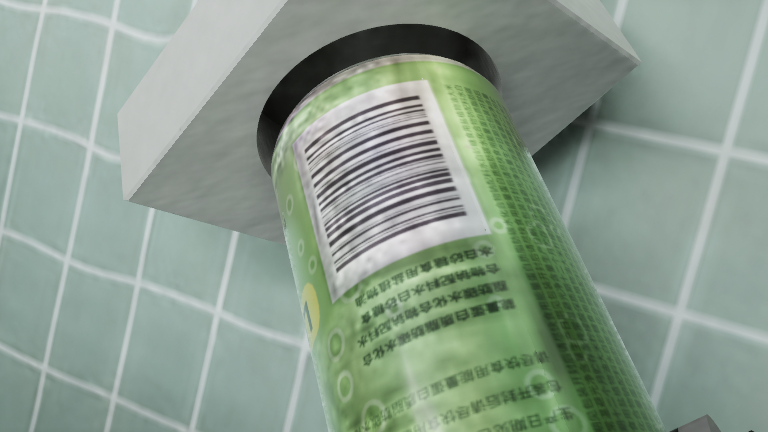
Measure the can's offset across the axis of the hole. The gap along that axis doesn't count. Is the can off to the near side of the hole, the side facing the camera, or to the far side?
far
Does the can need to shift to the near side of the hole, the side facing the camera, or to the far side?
near
